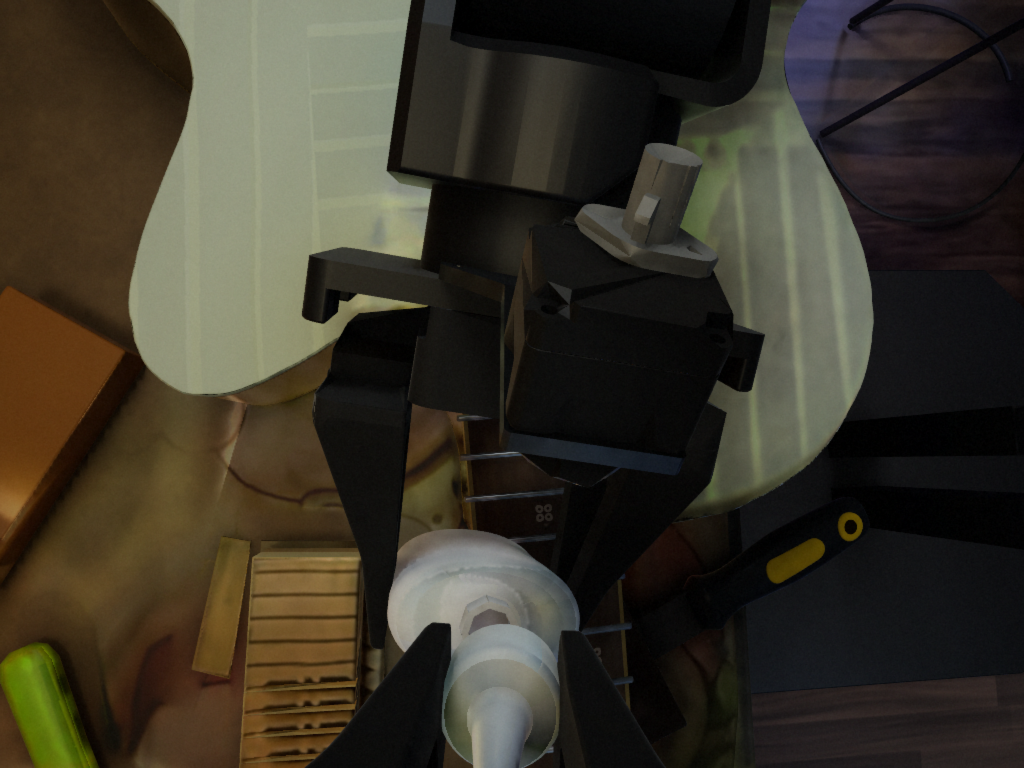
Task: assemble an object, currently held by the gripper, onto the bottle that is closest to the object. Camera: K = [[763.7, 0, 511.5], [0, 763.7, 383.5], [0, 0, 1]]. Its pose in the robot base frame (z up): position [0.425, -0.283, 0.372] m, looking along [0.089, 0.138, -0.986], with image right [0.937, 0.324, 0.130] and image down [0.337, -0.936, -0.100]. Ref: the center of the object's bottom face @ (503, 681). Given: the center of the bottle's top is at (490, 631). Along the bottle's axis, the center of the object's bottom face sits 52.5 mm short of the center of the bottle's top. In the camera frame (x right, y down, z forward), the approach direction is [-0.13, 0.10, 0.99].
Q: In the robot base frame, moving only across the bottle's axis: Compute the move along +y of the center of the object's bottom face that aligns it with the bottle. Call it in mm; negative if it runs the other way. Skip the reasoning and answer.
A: -3

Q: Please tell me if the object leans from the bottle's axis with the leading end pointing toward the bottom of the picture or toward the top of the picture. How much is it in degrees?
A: 5° up

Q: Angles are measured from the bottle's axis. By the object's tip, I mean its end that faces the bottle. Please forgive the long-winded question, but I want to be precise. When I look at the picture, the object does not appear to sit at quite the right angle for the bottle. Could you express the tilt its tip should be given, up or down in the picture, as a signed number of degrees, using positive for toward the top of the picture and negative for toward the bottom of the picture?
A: -5°

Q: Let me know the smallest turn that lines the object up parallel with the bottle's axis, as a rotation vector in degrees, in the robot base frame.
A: [-7, 7, 0]

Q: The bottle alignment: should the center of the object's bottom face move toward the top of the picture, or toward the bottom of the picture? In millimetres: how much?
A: 4 mm down

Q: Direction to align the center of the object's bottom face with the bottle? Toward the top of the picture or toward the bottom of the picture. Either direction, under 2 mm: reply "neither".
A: Down

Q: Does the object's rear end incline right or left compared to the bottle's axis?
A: Left

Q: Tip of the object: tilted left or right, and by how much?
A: Right by 9°

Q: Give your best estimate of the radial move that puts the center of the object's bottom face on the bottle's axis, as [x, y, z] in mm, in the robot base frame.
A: [4.9, -2.9, 0.0]

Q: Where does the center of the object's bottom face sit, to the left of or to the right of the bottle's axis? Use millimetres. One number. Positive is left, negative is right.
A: +4

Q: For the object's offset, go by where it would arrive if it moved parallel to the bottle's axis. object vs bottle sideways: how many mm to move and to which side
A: 4 mm, right

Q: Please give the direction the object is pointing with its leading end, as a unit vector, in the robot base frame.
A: [0.11, 0.13, -0.99]

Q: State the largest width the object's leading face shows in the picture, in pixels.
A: 115

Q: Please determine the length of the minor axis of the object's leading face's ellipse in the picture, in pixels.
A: 113

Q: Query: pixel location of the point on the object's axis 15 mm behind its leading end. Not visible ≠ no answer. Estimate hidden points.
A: (499, 726)

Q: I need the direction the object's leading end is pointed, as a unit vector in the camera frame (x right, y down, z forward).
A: [0.02, 0.01, 1.00]

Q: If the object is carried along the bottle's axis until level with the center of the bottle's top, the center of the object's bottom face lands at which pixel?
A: (473, 610)

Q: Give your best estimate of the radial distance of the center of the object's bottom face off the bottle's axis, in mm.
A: 6
